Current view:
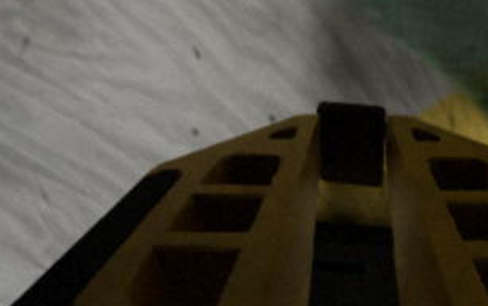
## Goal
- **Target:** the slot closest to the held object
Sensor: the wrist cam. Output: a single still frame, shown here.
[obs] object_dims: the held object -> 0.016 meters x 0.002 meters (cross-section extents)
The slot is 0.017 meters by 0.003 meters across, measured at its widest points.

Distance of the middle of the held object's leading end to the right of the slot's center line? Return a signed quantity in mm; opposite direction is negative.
4.5
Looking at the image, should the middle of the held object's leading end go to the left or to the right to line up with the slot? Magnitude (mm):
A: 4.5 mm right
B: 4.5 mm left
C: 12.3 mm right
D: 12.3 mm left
B
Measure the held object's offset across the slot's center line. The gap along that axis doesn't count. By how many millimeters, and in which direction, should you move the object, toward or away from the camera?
4.4 mm toward the camera
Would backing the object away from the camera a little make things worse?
Yes
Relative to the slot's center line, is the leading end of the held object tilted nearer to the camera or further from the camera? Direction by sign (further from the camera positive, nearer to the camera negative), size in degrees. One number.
-5
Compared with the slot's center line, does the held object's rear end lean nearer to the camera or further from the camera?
Further
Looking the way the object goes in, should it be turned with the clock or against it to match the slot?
Against it
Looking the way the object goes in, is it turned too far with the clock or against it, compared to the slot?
With it
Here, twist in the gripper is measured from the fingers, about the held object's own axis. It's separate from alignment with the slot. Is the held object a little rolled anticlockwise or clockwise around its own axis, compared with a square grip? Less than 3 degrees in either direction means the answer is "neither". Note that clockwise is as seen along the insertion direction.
Clockwise
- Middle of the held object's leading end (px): (351, 181)
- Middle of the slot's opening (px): (335, 267)
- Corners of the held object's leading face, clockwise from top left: (321, 175), (383, 182), (382, 188), (319, 181)
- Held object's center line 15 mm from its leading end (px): (351, 136)
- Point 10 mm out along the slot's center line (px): (335, 247)
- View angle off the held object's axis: 42 degrees
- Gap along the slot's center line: 31.6 mm
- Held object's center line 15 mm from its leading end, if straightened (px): (351, 140)
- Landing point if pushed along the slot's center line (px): (351, 250)
